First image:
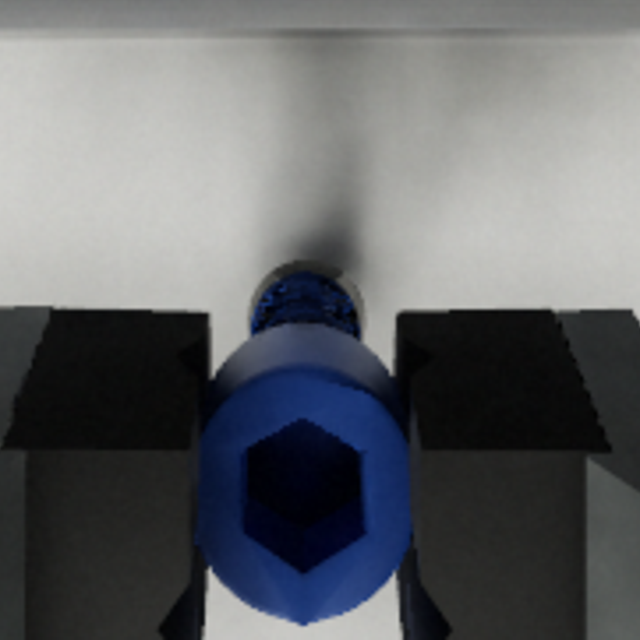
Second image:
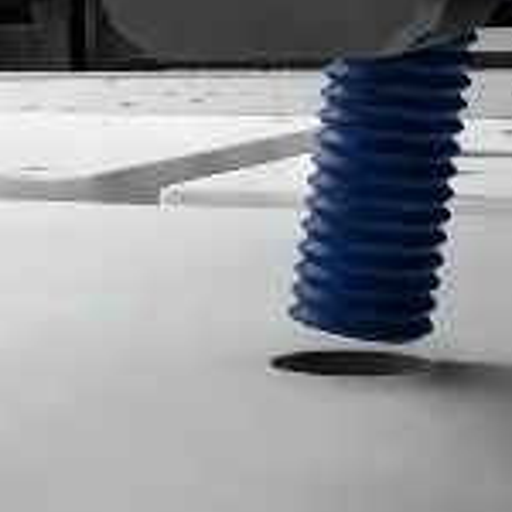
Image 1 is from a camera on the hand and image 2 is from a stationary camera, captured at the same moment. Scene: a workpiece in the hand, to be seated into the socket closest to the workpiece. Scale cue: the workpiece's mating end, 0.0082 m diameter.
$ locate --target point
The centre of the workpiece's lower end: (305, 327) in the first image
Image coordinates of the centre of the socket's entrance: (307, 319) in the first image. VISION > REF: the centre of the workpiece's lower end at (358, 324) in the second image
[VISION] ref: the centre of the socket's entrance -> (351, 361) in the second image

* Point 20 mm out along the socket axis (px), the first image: (306, 486)
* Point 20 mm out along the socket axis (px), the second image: (337, 15)
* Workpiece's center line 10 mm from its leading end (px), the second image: (384, 155)
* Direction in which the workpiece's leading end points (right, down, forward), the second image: [-0.13, 0.99, 0.07]
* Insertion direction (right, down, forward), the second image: [0.03, 1.00, -0.04]
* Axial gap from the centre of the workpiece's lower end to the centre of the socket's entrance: 2.1 mm
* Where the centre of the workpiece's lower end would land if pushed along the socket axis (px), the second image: (360, 361)
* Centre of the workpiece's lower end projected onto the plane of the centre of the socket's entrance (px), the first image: (305, 313)
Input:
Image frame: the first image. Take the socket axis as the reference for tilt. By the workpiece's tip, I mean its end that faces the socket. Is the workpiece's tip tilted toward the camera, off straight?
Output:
No.
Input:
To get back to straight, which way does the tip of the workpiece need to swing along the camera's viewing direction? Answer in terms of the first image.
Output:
Toward the camera
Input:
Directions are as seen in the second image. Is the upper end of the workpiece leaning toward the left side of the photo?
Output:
No
